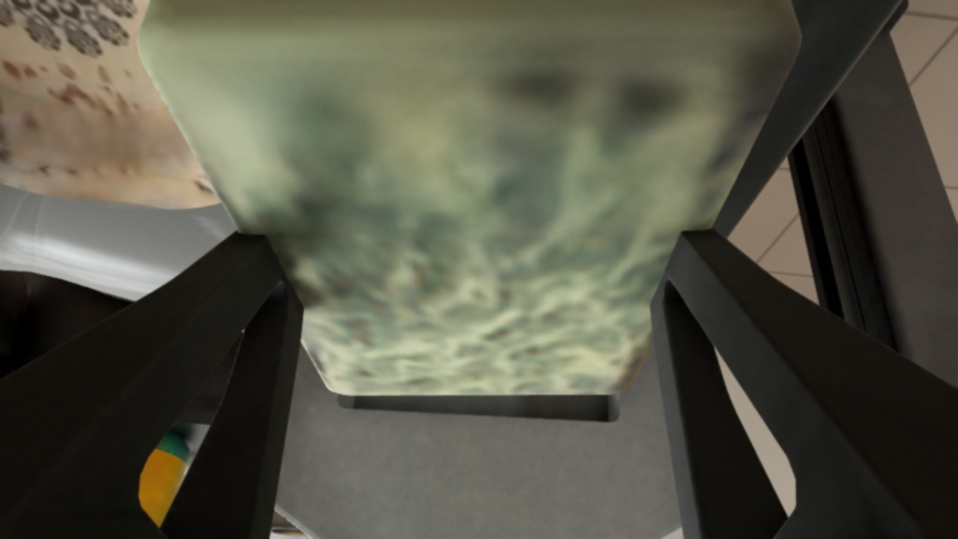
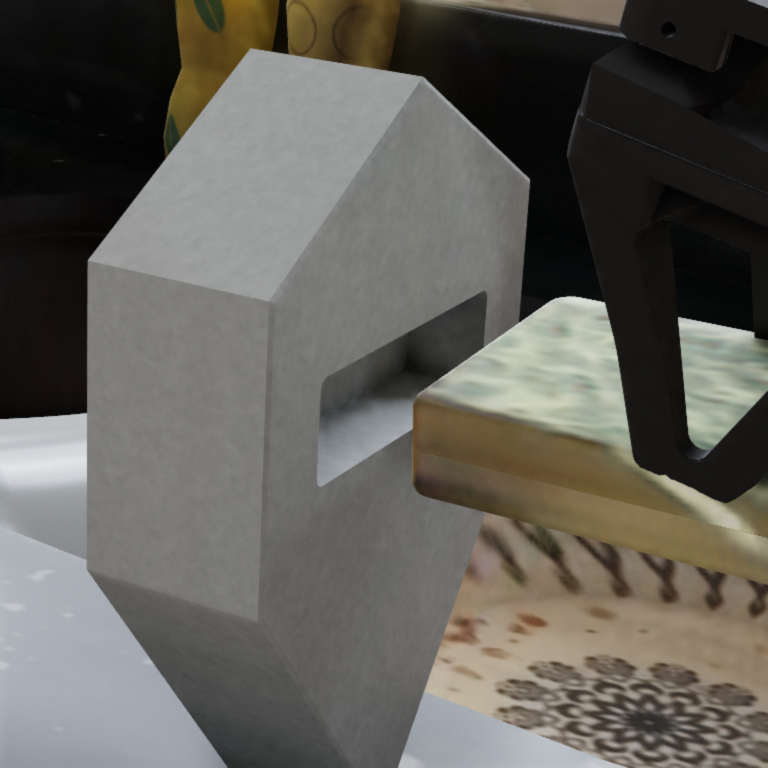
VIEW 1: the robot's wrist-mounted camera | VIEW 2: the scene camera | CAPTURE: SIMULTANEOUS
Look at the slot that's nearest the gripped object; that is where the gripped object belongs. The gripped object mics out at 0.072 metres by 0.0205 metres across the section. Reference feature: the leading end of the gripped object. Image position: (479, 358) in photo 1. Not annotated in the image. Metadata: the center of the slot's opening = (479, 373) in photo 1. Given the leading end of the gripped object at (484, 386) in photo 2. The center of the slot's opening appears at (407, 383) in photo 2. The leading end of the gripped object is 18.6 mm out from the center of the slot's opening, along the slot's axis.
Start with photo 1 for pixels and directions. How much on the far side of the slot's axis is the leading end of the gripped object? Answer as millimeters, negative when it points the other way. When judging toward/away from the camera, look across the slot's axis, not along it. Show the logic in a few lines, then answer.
Photo 1: leading end at (479, 358), slot at (479, 373)
Photo 2: leading end at (484, 386), slot at (407, 383)
Let g be the gap along the axis, d the offset away from photo 1's camera, and s the offset to the right in photo 1
s ≈ 0.3 mm
In photo 1 it looks 3.7 mm out along the axis: 0.38 g + 0.93 d = 3.7
In photo 2 it looks 16.0 mm out along the axis: 0.9 g + 0.21 d - 0.37 s = 16.0
Solving: g = 18.8 mm, d = -3.7 mm
Final answer: -3.7
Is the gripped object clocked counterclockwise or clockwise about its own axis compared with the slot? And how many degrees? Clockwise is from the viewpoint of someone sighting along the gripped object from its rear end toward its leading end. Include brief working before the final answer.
Across its leading end, its midline runs from (342, 358) to (617, 357)
Matched to the slot, that would run from (343, 350) to (617, 365)
So it's rolled about 3° counterclockwise
Final answer: counterclockwise, 3°
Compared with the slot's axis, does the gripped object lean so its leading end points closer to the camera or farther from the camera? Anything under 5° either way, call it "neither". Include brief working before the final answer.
If it were straight, the gripped object would be seen about 24° from end-on
It's seen about 23° from end-on
Its rear end leans 24 - 23 = 1° closer to the camera, so its leading end points farther from the camera
Final answer: neither
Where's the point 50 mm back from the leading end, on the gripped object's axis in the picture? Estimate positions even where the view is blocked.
(476, 252)
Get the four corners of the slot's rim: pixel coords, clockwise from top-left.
(349, 327), (616, 340), (620, 422), (335, 407)
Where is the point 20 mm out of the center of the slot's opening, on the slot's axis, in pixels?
(477, 342)
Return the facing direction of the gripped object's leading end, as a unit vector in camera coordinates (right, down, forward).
[0.01, 0.50, 0.87]
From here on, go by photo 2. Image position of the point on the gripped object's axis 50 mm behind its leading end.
(708, 437)
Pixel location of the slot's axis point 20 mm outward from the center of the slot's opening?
(490, 402)
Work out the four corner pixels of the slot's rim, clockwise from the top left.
(321, 380), (487, 288), (480, 385), (316, 490)
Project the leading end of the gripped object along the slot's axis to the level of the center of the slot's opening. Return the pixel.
(406, 368)
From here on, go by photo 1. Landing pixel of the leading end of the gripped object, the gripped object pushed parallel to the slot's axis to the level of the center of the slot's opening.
(480, 385)
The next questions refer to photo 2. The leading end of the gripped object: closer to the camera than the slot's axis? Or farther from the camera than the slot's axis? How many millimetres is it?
closer, 2.0 mm
